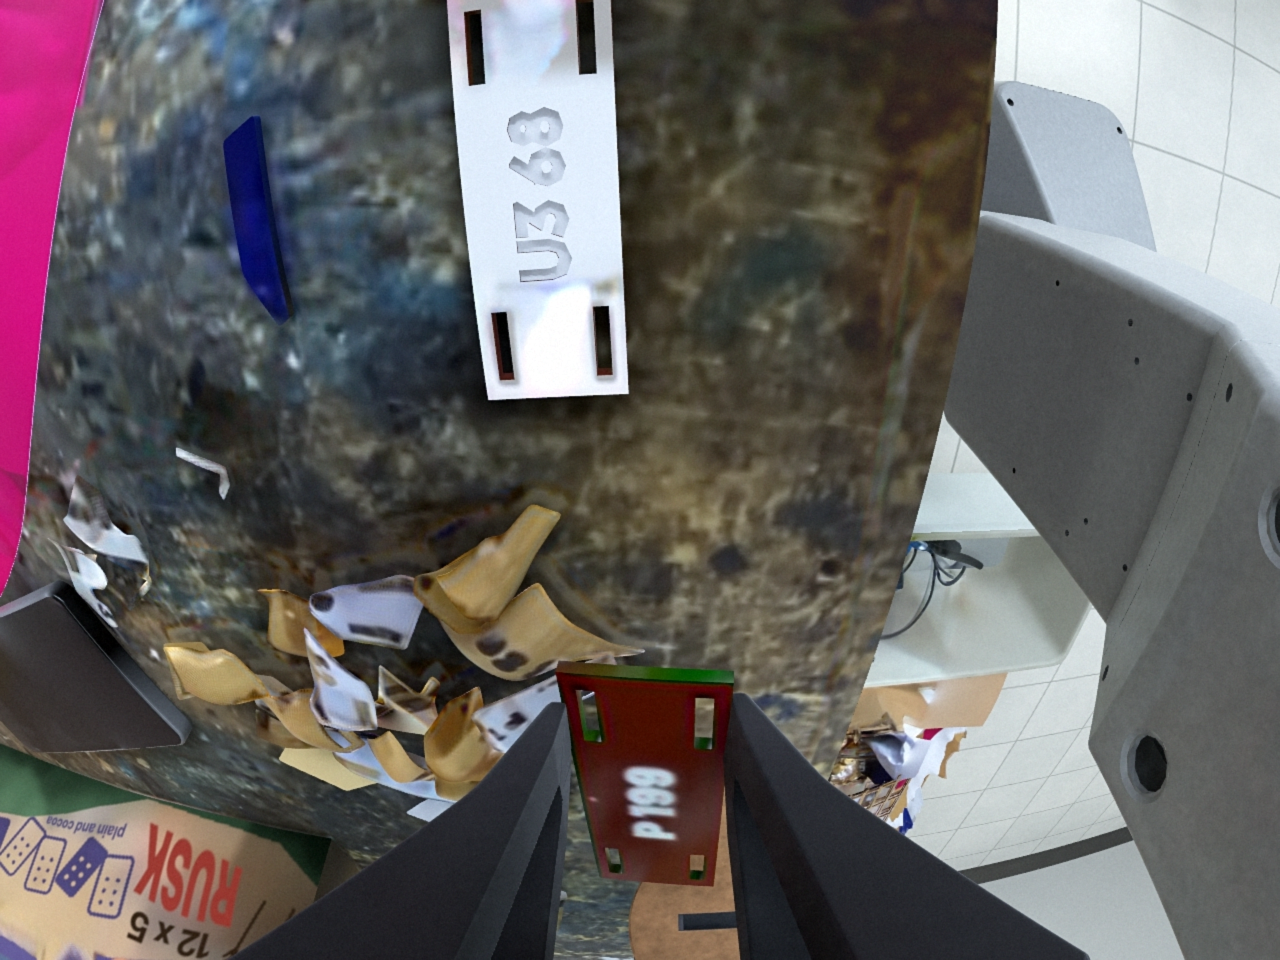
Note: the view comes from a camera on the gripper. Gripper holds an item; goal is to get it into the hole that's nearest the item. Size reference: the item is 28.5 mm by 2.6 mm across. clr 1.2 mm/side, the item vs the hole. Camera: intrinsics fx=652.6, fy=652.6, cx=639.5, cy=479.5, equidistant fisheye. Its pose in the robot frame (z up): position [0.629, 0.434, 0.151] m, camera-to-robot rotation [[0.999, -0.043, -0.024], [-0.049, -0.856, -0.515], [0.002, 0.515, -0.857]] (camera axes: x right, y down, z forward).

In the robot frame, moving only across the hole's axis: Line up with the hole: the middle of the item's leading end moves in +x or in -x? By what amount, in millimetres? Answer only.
+x, 21.7 mm
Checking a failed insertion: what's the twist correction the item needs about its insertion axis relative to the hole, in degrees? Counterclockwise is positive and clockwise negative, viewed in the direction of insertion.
6°
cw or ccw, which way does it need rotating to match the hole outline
ccw
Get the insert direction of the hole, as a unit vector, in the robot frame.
[0.01, -1.00, 0.00]
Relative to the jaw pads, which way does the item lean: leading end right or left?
Right
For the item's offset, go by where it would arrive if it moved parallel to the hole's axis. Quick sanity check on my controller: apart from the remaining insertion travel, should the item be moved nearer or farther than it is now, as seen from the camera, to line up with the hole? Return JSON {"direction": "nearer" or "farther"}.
{"direction": "nearer"}
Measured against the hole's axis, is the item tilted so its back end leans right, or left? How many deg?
Right, 1°
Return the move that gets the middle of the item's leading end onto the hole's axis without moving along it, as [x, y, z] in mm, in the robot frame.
[21.7, 0.2, 4.5]
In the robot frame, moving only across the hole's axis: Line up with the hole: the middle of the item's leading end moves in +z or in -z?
+z
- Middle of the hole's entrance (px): (739, 919)
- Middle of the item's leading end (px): (656, 878)
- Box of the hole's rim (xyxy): [683, 906, 795, 930]
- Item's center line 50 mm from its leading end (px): (650, 774)
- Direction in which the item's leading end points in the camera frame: [0.04, 0.86, 0.51]
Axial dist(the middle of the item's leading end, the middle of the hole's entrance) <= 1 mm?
No
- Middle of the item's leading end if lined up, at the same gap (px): (745, 888)
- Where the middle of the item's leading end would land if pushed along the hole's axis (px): (660, 909)
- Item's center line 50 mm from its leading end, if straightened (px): (646, 775)
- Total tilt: 1°
